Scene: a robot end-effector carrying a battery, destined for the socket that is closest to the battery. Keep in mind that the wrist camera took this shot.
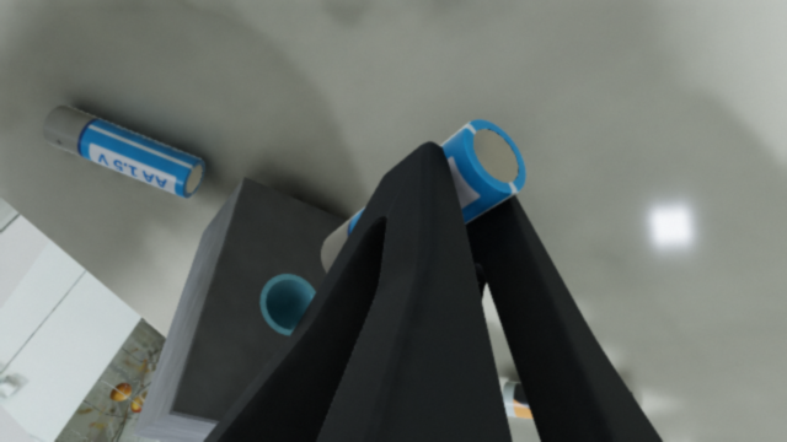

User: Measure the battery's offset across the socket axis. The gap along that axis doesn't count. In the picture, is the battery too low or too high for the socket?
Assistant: It's too low in the picture.
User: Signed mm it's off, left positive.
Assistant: 2 mm
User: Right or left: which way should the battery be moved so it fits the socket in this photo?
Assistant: right
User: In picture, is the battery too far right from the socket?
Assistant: No
